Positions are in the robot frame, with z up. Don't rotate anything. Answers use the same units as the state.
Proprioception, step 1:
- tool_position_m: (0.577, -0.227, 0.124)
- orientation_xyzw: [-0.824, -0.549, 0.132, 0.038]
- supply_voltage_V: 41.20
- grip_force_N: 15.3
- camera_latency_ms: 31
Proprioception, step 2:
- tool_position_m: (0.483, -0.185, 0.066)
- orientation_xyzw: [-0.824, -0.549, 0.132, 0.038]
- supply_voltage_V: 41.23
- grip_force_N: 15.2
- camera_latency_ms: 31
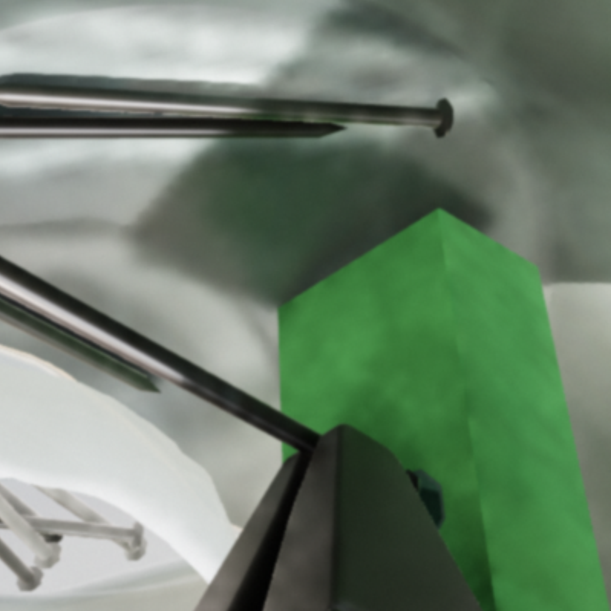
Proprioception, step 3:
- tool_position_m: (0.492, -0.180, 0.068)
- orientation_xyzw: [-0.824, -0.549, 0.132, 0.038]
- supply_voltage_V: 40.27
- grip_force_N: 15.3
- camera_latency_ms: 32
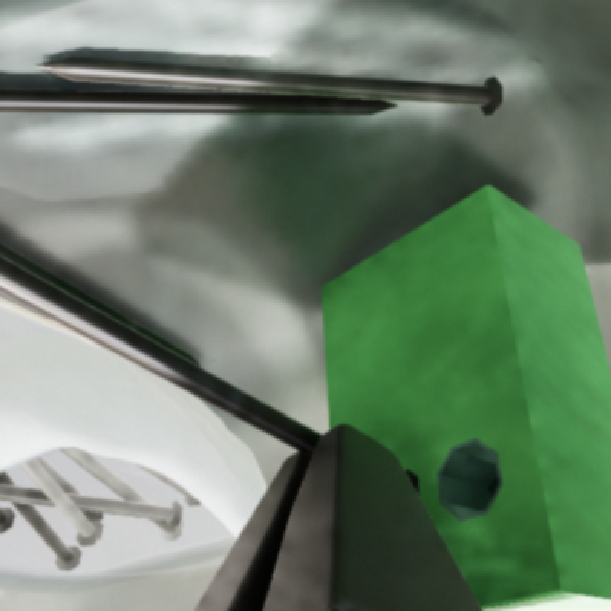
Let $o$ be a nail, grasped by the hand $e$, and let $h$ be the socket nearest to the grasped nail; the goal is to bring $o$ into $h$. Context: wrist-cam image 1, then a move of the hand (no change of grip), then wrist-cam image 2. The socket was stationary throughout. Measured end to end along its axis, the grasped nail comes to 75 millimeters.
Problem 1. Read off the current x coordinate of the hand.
0.492
